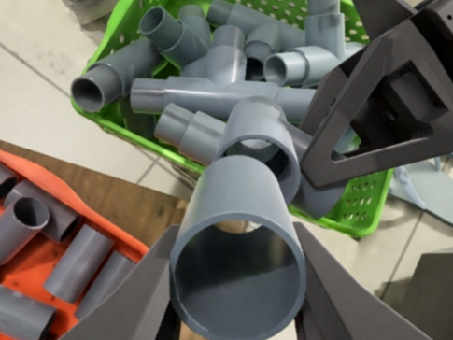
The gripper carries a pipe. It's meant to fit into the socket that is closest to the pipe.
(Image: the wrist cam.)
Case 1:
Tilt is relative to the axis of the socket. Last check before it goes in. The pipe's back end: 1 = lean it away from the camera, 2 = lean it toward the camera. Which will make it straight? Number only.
1

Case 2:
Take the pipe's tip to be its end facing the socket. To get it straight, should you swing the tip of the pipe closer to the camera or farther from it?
closer

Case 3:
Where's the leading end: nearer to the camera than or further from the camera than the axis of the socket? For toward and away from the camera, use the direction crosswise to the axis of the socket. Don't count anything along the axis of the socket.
Nearer
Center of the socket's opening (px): (254, 176)
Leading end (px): (237, 197)
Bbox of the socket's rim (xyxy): [216, 139, 294, 212]
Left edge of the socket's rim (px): (215, 172)
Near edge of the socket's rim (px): (258, 139)
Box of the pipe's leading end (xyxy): [194, 155, 280, 238]
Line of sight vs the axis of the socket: 21 deg
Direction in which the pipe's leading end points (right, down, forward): [0.01, -0.12, 0.99]
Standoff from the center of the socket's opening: 24.9 mm
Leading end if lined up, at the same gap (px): (253, 202)
